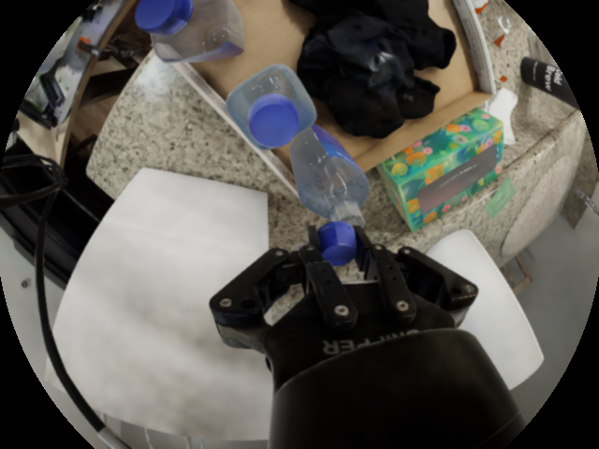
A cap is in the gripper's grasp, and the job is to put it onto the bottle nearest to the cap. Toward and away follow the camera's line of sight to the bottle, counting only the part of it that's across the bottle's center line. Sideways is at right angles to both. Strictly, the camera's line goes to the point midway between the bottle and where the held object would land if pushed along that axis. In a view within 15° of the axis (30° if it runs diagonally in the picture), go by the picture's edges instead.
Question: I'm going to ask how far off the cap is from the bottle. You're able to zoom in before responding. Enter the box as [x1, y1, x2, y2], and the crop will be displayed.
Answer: [280, 190, 400, 310]
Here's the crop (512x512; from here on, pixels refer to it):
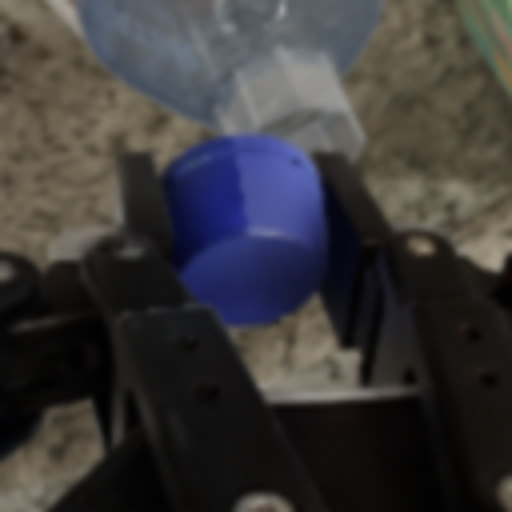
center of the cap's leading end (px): [235, 193]
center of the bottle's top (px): [302, 152]
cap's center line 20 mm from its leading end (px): [248, 276]
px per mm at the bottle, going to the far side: 3.6
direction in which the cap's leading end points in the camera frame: [0.00, -0.68, 0.74]
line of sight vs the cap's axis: 46°
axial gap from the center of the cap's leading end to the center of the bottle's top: 4.5 mm
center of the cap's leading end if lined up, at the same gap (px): [308, 169]
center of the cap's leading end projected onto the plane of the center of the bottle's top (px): [229, 176]
